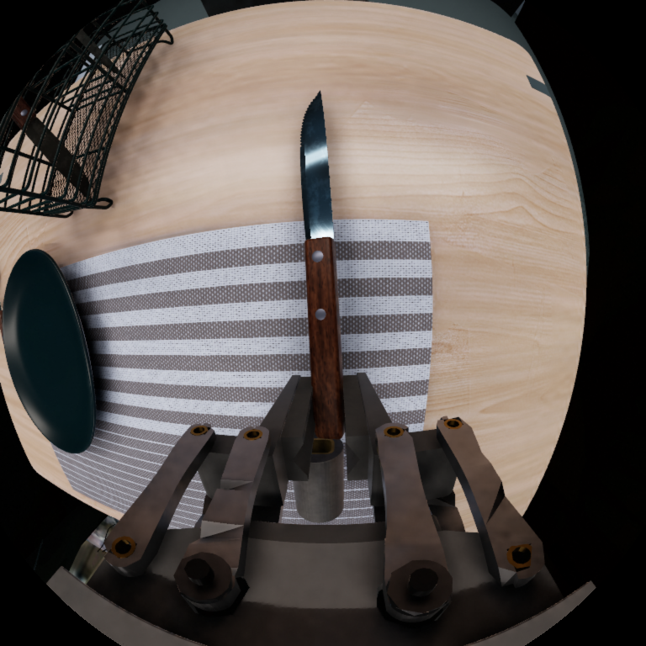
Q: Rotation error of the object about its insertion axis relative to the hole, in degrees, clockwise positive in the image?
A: +14
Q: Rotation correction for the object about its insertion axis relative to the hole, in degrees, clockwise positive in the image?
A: -14
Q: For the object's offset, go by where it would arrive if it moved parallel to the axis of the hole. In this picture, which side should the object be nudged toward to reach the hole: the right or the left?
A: It should be nudged toward the left.
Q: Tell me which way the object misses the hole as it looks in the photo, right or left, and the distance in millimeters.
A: Right, 8 millimeters
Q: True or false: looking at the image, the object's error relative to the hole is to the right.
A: True
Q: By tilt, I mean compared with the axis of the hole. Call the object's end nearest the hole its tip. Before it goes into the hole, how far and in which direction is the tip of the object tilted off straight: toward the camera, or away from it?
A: 8° toward the camera
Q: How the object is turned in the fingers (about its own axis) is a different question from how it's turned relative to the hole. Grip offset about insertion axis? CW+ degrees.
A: +13°
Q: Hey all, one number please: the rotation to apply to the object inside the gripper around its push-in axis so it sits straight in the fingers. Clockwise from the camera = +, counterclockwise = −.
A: -13°
